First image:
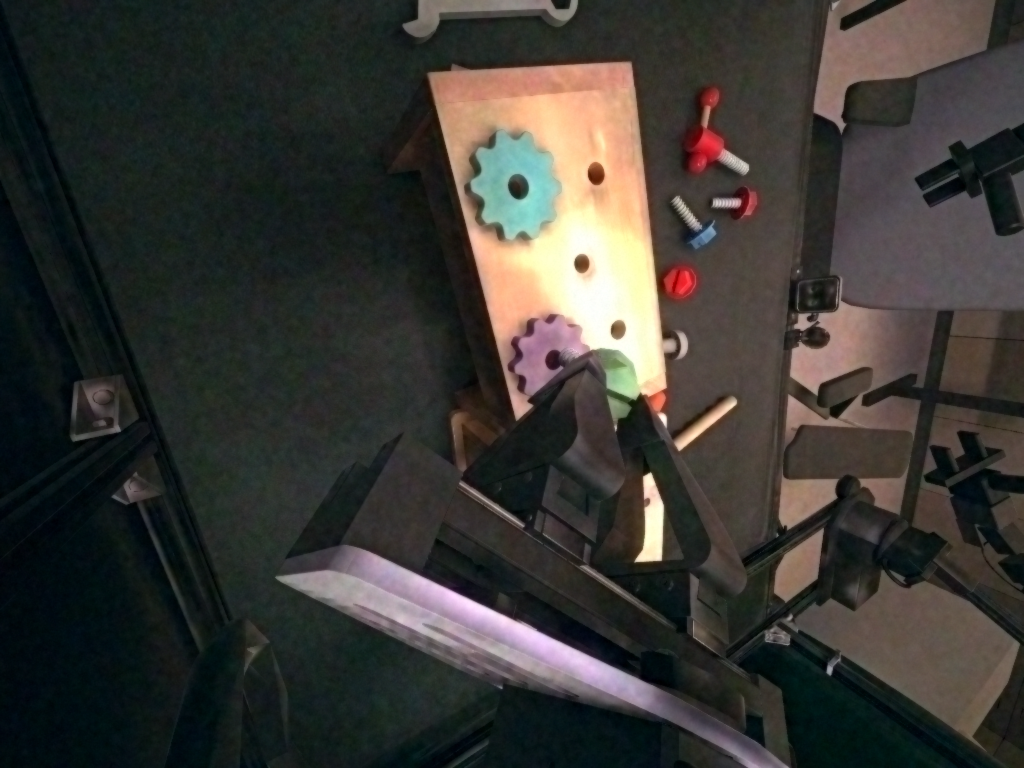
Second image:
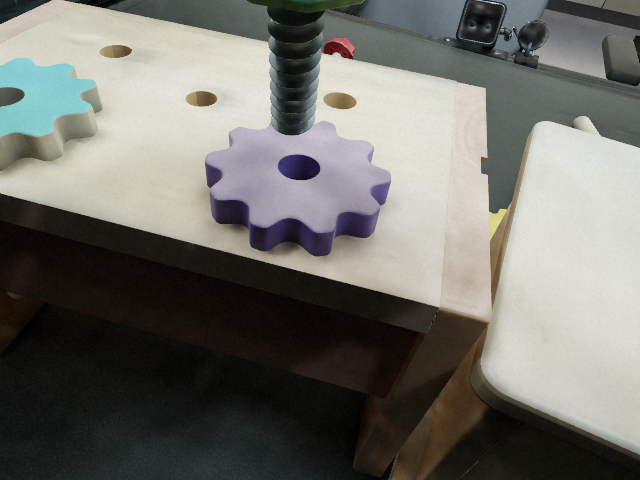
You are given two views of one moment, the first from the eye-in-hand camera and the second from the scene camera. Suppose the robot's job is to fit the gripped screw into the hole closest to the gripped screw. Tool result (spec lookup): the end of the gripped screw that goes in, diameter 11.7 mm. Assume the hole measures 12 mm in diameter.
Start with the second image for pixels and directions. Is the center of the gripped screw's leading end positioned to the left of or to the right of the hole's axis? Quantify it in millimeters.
left, 3.1 mm
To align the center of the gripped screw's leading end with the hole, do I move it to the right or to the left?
right
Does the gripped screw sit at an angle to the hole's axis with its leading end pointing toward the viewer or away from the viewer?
away
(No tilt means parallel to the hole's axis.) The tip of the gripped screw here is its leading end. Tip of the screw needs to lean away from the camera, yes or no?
No
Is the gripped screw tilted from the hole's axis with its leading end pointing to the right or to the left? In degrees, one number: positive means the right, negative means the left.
1
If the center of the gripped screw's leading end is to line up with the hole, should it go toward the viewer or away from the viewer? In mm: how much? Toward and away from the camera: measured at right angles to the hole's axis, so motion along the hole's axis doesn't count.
toward, 2.4 mm
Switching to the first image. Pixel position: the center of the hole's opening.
x=554, y=359
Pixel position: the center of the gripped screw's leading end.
x=567, y=356
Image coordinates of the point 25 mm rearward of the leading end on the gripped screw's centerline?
x=583, y=369
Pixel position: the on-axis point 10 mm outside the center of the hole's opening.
x=563, y=362
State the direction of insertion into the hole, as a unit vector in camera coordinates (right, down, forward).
[-0.46, -0.19, 0.87]
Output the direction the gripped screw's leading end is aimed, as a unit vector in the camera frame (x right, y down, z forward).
[-0.20, -0.34, 0.92]
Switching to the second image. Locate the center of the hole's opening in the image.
x=299, y=166
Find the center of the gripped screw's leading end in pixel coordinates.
x=290, y=123
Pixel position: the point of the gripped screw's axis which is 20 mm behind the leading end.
x=292, y=63
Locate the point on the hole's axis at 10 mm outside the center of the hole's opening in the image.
x=301, y=136
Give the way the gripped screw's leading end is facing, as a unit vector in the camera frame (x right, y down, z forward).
[-0.08, 0.45, 0.89]
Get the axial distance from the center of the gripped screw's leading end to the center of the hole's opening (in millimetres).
12.3 mm
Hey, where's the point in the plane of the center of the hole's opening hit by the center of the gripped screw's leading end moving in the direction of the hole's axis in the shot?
x=288, y=160
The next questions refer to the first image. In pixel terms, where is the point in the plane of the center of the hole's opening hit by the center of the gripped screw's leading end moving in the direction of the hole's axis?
x=555, y=353
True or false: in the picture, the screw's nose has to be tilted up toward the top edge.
False
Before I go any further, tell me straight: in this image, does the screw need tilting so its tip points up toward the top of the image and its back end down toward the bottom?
No
